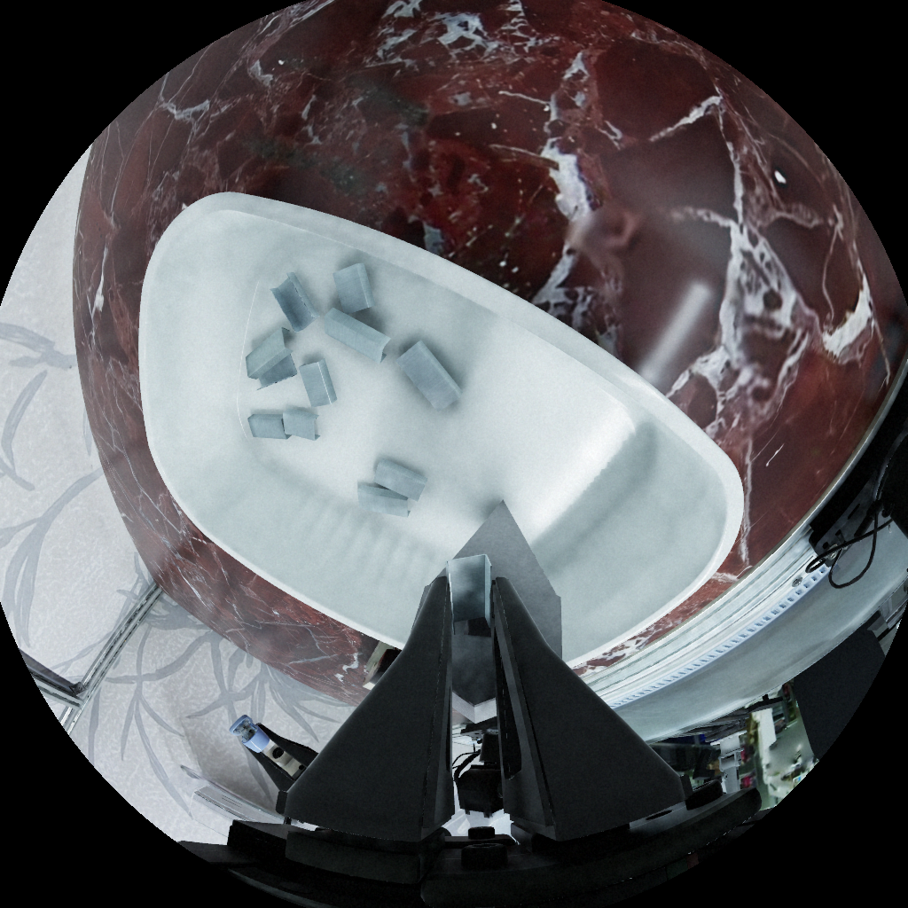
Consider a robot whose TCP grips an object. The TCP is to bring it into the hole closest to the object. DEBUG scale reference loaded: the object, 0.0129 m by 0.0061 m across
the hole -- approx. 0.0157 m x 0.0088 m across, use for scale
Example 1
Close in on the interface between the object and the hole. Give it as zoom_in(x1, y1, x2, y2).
zoom_in(420, 550, 540, 670)
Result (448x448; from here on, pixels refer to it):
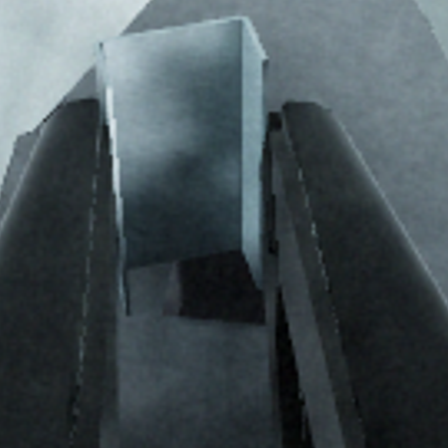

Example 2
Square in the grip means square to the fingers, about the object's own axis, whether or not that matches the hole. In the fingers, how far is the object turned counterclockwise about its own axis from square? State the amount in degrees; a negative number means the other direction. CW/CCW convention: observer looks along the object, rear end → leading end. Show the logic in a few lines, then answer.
Across its leading end, its midline runs from (119, 292) to (254, 265)
Square in the fingers, that would run from (118, 282) to (256, 275)
So it's rolled about 11° counterclockwise
Answer: +11

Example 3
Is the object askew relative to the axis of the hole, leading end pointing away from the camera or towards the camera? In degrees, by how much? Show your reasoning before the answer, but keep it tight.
If it were straight, the object would be seen about 30° from end-on
It's seen about 39° from end-on
Its rear end leans 39 - 30 = 9° away from the camera, so its leading end points towards the camera
Answer: 9° towards

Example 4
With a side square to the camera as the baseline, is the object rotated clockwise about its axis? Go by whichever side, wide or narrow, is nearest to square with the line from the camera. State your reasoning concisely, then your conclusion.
Across its leading end, its midline runs from (119, 292) to (254, 265)
Square to the camera, that would run from (118, 281) to (256, 276)
So it's rolled about 12° counterclockwise
Answer: no

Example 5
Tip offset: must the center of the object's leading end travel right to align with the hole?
yes

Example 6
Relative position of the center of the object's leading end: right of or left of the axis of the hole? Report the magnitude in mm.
6.0 mm left

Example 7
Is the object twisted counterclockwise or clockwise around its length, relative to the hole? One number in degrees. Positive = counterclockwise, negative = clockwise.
+22

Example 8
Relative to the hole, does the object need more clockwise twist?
Yes.

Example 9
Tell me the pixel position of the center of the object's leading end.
(187, 279)

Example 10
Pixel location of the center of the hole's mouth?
(251, 284)

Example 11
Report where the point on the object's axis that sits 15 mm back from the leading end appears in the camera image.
(183, 173)

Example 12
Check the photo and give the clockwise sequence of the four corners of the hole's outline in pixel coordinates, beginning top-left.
(177, 239), (336, 253), (329, 330), (162, 315)

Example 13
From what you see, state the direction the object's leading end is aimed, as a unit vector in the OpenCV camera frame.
[0.05, 0.93, 0.36]

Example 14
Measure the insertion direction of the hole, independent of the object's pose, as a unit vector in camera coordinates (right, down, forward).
[0.06, 0.86, 0.51]

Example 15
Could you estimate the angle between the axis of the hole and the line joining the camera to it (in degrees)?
29

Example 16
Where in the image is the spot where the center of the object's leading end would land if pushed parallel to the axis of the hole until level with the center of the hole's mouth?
(188, 289)

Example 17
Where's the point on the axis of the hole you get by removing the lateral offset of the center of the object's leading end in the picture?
(251, 274)
